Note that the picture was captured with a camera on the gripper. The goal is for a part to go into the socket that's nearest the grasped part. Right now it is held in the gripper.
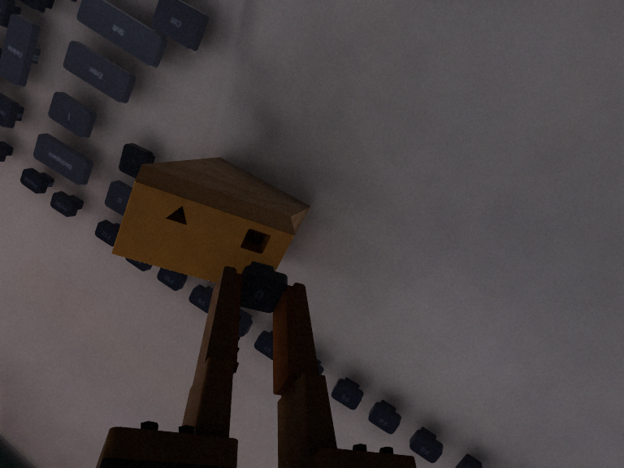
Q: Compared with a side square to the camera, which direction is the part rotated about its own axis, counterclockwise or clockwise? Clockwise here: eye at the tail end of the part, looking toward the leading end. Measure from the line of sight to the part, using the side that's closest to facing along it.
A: Clockwise
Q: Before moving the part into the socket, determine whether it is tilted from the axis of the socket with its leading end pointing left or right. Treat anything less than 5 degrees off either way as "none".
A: none
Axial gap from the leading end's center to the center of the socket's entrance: 20.3 mm
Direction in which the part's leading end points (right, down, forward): [-0.14, -0.58, 0.80]
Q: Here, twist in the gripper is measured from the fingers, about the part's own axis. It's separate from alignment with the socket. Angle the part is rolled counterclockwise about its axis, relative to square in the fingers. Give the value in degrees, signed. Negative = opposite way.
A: -2
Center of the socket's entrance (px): (255, 241)
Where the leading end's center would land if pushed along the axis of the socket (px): (256, 242)
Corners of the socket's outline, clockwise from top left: (249, 228), (271, 235), (262, 254), (239, 247)
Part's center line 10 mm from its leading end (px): (260, 291)
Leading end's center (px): (258, 272)
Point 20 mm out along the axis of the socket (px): (258, 270)
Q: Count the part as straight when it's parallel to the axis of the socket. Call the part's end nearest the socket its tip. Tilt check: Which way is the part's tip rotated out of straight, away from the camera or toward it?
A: The tip is rotated 4° toward the camera.
